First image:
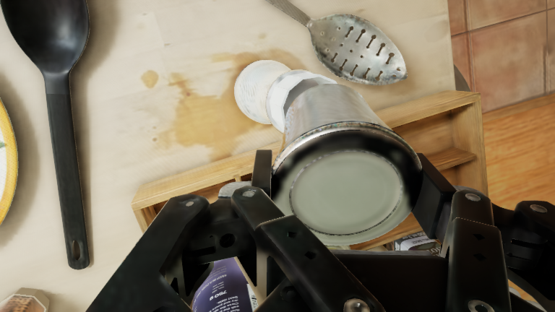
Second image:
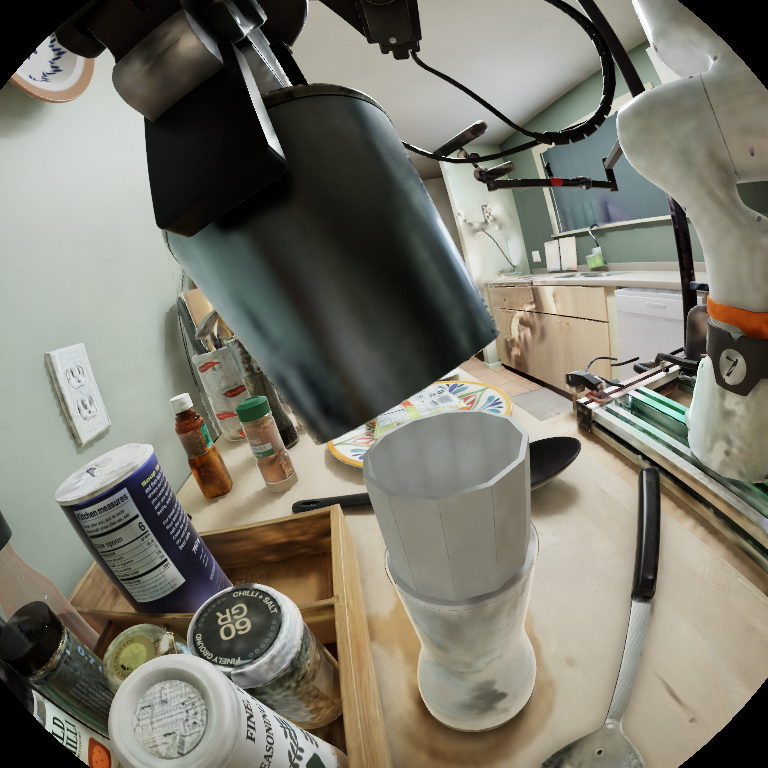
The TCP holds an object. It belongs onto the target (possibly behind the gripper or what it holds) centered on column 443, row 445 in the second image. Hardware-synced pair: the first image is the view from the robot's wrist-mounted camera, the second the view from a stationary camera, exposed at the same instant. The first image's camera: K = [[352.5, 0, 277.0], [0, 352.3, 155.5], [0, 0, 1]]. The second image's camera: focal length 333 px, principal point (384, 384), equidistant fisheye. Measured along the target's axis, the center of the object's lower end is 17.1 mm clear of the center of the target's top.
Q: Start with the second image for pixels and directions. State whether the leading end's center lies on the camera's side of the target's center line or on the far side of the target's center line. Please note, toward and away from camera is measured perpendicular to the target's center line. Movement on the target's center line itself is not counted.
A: camera's side
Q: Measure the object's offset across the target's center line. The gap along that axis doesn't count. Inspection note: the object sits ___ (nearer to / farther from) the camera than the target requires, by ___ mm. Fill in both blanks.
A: Nearer to, 1 mm
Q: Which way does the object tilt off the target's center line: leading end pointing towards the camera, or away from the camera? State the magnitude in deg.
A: 13.5 degrees towards
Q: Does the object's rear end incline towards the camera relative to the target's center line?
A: no
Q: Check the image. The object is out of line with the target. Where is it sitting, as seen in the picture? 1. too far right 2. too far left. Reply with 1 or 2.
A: 2
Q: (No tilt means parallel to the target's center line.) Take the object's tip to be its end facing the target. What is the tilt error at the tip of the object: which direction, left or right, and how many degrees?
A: Right, 19.1°
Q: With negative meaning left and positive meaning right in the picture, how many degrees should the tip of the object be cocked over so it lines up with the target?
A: -19.1°
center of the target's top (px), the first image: (314, 110)
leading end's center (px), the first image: (327, 123)
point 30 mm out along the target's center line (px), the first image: (332, 116)
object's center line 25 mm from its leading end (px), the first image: (333, 147)
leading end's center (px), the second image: (407, 387)
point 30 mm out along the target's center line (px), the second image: (419, 324)
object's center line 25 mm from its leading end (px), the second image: (349, 293)
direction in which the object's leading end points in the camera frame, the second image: [0.52, 0.85, 0.02]
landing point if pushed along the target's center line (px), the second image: (422, 453)
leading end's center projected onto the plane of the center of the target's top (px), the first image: (317, 118)
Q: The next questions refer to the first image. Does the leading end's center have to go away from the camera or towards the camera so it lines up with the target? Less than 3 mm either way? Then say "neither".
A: towards
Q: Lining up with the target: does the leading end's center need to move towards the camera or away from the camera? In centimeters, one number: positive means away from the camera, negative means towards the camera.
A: -0.4
